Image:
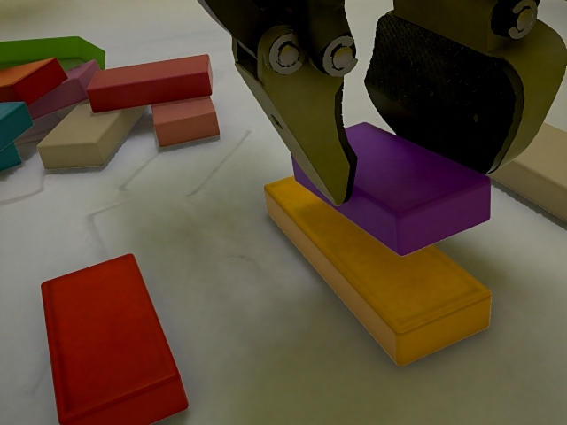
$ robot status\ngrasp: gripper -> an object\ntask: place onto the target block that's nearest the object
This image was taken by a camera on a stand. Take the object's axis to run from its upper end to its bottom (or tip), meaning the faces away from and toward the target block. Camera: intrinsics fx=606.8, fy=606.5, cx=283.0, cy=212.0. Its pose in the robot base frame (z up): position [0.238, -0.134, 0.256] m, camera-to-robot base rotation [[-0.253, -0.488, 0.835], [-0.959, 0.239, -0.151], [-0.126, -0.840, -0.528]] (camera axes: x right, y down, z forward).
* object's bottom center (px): (382, 198)
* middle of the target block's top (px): (358, 229)
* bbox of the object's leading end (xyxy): [293, 154, 493, 259]
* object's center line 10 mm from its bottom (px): (379, 168)
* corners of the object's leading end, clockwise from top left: (293, 181), (368, 154), (493, 220), (401, 259)
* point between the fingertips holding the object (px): (377, 187)
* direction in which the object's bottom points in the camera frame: [0.15, 0.87, 0.47]
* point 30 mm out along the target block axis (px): (352, 141)
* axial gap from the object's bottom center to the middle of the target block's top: 11.5 mm
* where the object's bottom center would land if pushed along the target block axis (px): (383, 230)

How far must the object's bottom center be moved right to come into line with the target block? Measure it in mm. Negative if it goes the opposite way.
-7.6

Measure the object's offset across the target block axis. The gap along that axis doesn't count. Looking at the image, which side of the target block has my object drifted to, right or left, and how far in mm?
Right, 7.6 mm

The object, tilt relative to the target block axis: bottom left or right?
right

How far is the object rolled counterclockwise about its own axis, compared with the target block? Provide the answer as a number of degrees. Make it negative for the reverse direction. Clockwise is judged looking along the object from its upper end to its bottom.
2.6

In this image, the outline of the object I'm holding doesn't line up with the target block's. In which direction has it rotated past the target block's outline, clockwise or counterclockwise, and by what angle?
Counterclockwise, 2.6°.

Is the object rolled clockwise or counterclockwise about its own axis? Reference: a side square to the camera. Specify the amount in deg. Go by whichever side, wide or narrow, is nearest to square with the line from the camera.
counterclockwise, 32.0 degrees

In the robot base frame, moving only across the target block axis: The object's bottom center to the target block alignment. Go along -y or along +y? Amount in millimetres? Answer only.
+y, 6.6 mm

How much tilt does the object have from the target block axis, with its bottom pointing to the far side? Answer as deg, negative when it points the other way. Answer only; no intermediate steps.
-3.8

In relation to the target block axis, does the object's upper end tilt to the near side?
no

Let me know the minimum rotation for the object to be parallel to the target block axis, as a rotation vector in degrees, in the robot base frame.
[0, -4, 0]

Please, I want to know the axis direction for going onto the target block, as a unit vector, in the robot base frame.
[0.00, 0.00, -1.00]

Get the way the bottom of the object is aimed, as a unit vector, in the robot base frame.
[-0.07, 0.00, -1.00]
